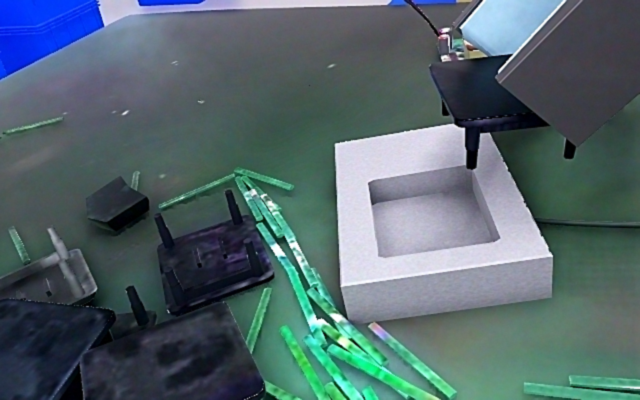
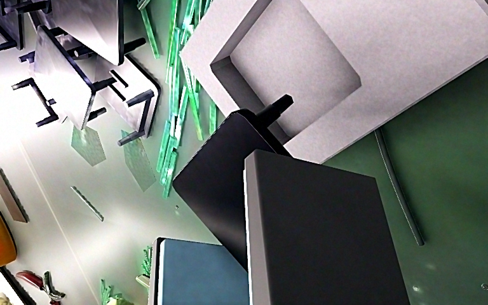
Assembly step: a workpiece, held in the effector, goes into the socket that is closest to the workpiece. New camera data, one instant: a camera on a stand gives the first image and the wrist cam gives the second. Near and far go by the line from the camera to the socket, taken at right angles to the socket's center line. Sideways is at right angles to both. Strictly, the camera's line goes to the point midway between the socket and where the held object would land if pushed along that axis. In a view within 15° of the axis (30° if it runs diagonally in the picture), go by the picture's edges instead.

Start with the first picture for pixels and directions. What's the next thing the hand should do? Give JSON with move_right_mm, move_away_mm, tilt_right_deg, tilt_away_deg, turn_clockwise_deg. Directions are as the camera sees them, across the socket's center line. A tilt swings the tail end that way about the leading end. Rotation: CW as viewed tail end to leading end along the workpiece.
{"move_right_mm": -25.4, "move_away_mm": -6.1, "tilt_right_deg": -4, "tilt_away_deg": -1, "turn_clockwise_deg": 1}
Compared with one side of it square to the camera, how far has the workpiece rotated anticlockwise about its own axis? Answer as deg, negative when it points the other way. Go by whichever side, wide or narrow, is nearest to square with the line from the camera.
17
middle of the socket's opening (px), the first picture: (428, 207)
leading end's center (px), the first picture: (502, 133)
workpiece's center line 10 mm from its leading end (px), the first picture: (504, 104)
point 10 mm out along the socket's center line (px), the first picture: (425, 183)
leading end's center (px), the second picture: (287, 173)
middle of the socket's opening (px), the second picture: (275, 73)
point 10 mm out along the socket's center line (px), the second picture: (255, 85)
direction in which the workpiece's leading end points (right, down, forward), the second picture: [0.59, -0.51, 0.63]
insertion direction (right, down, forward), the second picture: [0.64, -0.45, 0.62]
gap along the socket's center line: 0.0226 m
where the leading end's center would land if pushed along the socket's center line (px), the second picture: (331, 138)
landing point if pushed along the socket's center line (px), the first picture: (504, 192)
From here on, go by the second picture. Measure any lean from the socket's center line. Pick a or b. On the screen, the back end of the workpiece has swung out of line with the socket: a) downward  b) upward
a
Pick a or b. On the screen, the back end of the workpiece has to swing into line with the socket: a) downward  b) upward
b
